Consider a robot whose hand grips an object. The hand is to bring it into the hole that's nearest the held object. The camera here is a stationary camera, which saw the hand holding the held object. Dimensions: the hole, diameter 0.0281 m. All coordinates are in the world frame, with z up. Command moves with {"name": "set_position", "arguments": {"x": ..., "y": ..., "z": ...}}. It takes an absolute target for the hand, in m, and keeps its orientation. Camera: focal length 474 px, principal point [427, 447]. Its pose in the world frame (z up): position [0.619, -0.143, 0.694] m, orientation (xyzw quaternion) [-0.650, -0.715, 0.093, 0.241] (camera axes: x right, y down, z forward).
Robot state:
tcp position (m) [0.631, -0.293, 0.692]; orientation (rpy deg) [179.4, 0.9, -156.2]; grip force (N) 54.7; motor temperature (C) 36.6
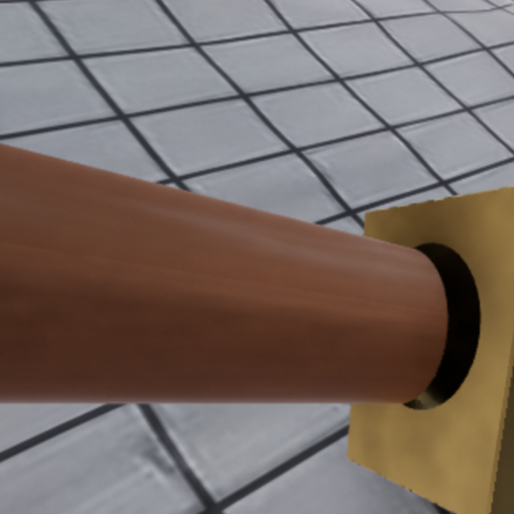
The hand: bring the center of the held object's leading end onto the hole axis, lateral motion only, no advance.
{"name": "set_position", "arguments": {"x": 0.632, "y": -0.292, "z": 0.693}}

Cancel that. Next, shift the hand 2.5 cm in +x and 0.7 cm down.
{"name": "set_position", "arguments": {"x": 0.656, "y": -0.293, "z": 0.685}}
